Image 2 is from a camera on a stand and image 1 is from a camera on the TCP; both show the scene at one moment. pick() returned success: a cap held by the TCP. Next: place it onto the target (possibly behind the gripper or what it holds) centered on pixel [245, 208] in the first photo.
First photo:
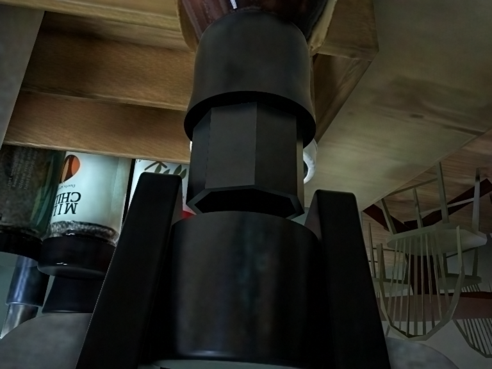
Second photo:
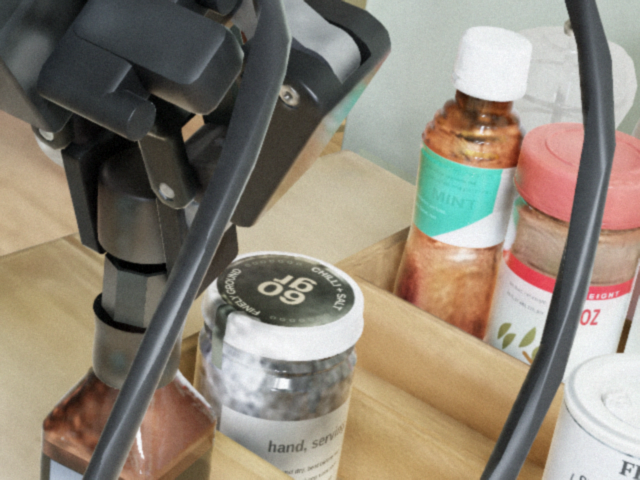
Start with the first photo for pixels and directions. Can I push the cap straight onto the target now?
Not yet. Swing the cap's tail end 4° away from the viewer, pivoting on its leading end. Then push it straight on.
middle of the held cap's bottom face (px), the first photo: x=242, y=242
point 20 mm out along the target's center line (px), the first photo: x=241, y=324
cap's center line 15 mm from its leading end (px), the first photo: x=237, y=333
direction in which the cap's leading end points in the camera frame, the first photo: [0.06, -0.88, 0.47]
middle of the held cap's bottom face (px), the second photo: x=147, y=236
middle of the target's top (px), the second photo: x=145, y=256
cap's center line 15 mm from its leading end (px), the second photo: x=149, y=188
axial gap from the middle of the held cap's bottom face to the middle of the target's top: 6.5 mm
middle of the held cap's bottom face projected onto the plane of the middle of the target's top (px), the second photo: x=145, y=257
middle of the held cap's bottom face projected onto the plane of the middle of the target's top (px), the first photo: x=244, y=207
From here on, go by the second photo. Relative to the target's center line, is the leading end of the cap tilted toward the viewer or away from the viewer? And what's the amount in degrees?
away, 4°
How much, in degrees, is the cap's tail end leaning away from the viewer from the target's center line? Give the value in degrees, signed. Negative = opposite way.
-4
